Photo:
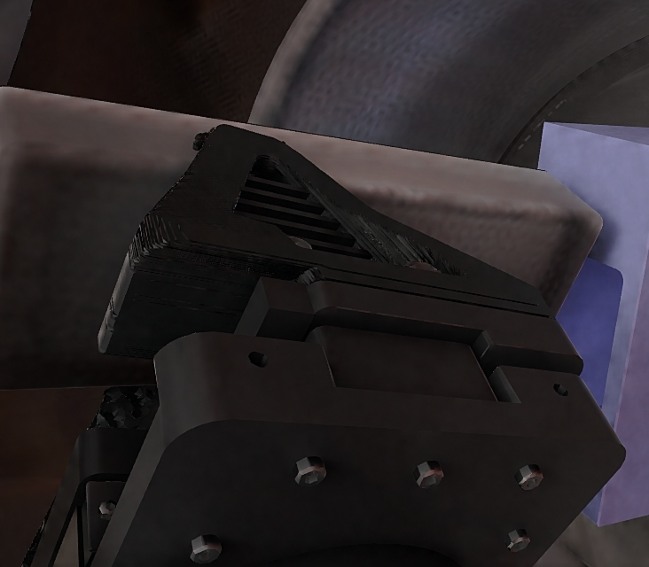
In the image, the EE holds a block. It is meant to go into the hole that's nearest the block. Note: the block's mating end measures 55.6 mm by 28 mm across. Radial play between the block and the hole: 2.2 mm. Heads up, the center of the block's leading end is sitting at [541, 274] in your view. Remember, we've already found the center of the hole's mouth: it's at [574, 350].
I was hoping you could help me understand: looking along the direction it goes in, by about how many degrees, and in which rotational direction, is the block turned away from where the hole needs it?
17° clockwise

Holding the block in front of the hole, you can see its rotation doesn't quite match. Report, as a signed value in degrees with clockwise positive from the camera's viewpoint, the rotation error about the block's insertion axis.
+17 degrees

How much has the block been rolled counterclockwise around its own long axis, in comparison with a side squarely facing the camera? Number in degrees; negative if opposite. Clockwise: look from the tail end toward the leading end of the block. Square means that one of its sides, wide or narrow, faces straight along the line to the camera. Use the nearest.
-31

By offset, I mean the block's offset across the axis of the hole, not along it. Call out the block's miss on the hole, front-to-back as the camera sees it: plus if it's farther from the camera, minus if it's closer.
-4.0 mm

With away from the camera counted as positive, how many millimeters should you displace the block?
4.0 mm

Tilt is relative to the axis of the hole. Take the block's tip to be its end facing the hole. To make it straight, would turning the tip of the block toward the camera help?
Yes

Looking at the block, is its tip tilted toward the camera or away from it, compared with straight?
away

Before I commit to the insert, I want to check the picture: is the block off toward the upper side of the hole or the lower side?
It's off toward the upper side in the picture.

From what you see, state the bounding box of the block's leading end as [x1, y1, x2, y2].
[484, 173, 609, 372]

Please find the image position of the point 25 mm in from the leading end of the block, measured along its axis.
[476, 270]

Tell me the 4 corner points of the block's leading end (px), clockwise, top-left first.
[552, 173], [609, 220], [530, 372], [484, 319]

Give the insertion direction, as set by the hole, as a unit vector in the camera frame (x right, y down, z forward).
[0.87, -0.05, 0.48]

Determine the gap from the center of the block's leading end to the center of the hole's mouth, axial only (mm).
12.9

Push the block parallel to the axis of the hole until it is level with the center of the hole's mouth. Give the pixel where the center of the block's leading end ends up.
[575, 272]

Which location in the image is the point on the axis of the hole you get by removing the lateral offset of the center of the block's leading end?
[540, 354]

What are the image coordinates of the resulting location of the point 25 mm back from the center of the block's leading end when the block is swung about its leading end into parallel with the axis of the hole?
[470, 278]
